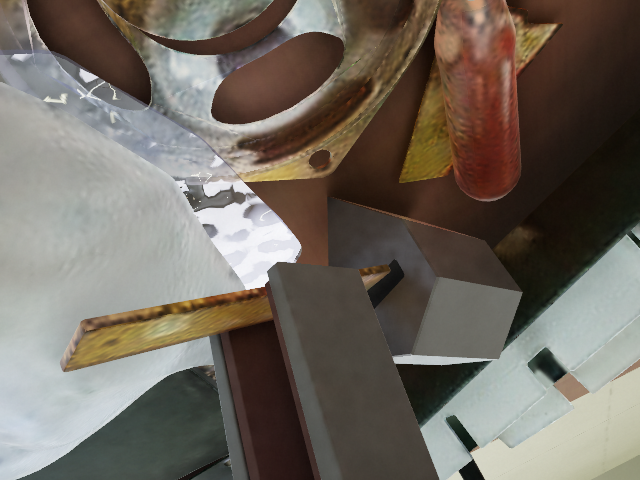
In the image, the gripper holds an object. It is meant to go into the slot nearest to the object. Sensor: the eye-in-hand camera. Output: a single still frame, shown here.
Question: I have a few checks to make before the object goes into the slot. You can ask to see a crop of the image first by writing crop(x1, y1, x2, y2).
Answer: crop(160, 100, 490, 430)
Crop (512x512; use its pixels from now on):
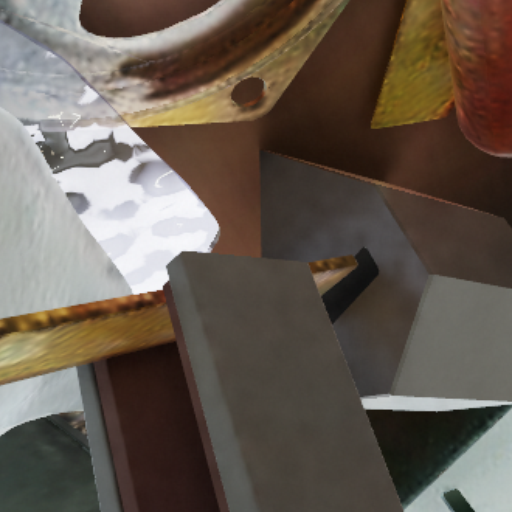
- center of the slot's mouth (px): (337, 296)
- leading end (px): (330, 281)
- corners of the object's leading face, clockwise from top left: (299, 298), (356, 252), (362, 263), (305, 309)
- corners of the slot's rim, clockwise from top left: (364, 244), (380, 272), (311, 346), (298, 319)
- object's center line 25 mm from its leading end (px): (215, 307)
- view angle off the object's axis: 39 degrees
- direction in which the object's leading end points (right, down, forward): [0.68, -0.09, 0.72]
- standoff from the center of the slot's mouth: 1.6 mm
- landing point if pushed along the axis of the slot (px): (337, 283)
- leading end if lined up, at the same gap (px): (330, 295)
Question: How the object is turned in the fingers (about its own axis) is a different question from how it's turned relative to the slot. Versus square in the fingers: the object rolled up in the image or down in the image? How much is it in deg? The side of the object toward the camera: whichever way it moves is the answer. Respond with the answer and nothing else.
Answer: 2 degrees up
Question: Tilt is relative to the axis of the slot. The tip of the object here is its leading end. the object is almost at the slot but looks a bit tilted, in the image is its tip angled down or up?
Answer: its tip is angled up.
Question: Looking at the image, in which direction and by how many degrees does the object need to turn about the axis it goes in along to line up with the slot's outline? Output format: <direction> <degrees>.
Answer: counterclockwise 10
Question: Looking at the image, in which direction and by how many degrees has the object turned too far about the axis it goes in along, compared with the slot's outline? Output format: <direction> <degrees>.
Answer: clockwise 10
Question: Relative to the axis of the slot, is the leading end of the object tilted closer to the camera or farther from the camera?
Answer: farther
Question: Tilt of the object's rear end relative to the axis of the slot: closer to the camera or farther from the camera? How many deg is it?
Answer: 9 degrees closer
